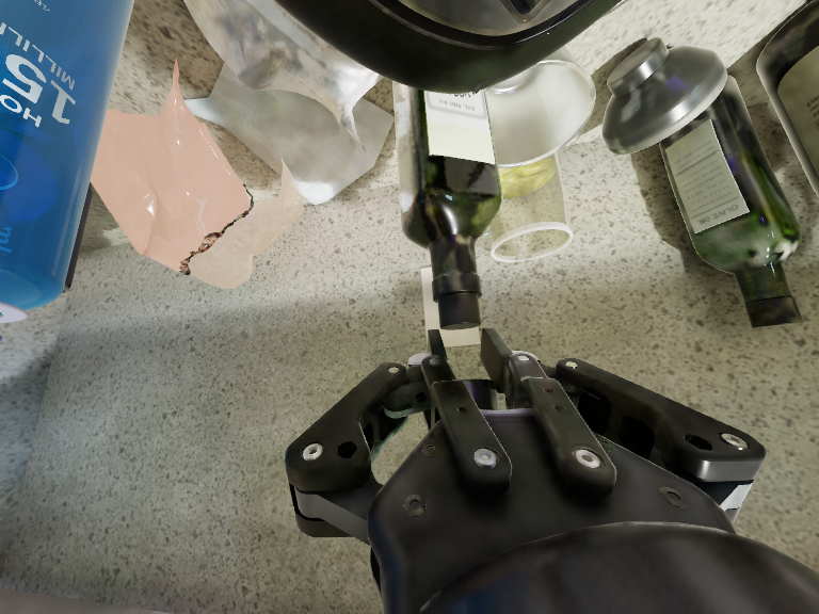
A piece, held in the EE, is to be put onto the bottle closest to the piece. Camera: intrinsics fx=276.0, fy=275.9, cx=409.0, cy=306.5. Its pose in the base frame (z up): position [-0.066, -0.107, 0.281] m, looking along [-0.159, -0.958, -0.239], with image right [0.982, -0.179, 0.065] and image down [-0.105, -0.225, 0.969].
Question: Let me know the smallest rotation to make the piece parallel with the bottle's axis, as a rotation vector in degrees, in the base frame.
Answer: [10, 1, 0]

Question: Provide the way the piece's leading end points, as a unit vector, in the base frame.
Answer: [0.02, -0.17, -0.99]

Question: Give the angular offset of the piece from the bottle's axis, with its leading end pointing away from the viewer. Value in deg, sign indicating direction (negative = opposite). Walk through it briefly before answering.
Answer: If it were straight, the piece would be seen about 92° from end-on
It's seen about 83° from end-on
Its tail end leans 92 - 83 = 9° toward the viewer, so its leading end points away from the viewer
=> 9

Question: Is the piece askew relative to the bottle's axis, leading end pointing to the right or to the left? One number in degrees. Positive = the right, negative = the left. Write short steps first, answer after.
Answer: Leading end at [466, 382]
10 mm back along its center line: [468, 402]
If it were straight, that would be at [468, 401]
The difference has a component of 0.3 px to the left
At about 1.9 px/mm, that's 0.3 / 1.9 = 0.2 mm
Its tail end leans asin(0.2 / 10) = 1° that way, so its leading end points to the right
=> 1
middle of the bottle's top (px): [460, 326]
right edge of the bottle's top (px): [481, 324]
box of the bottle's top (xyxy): [439, 322, 481, 330]
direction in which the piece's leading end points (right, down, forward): [-0.02, -0.92, 0.39]
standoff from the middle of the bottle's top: 32.3 mm
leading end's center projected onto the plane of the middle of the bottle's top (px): [460, 324]
